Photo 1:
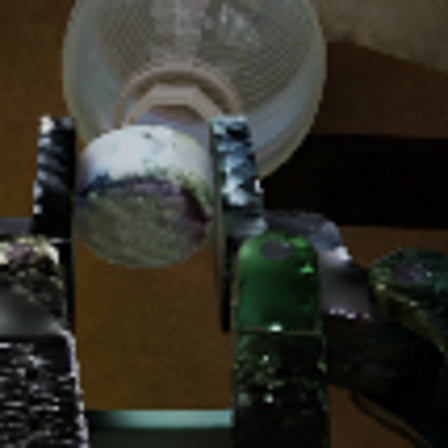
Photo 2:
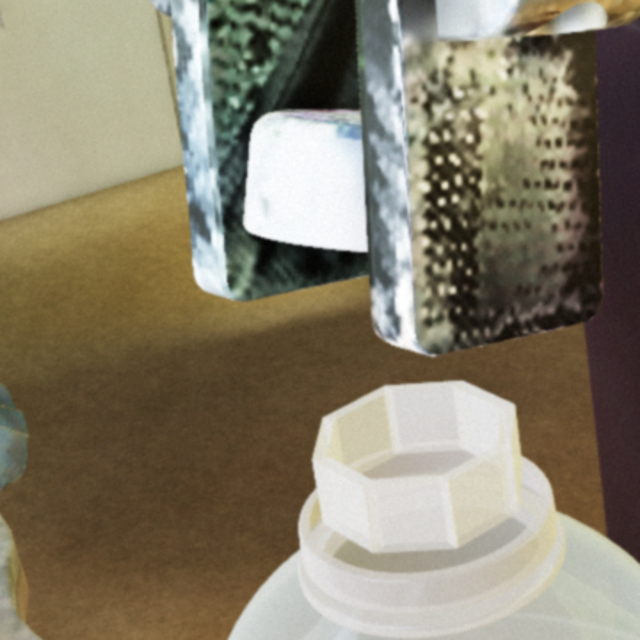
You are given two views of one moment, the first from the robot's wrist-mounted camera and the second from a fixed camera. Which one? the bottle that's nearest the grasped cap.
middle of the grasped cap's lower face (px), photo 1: [145, 180]
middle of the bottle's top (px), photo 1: [172, 144]
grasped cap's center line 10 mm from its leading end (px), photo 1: [145, 219]
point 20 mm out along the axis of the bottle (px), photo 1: [161, 183]
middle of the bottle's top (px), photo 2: [414, 431]
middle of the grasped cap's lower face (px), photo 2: [385, 235]
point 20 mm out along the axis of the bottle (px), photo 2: [389, 254]
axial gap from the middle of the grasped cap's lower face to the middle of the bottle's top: 23.5 mm
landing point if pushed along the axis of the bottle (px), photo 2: [416, 448]
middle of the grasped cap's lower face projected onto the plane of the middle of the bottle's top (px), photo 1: [158, 135]
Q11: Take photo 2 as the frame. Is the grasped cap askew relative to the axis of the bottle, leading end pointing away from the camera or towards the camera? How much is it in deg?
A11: towards, 17°
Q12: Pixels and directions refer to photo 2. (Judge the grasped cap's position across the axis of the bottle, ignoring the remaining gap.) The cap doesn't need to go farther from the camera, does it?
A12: Yes, it does.
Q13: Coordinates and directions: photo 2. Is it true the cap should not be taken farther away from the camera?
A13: No
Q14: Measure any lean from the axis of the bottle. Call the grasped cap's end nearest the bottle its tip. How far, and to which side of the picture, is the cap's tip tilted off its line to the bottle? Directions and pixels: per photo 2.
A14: 12° to the left
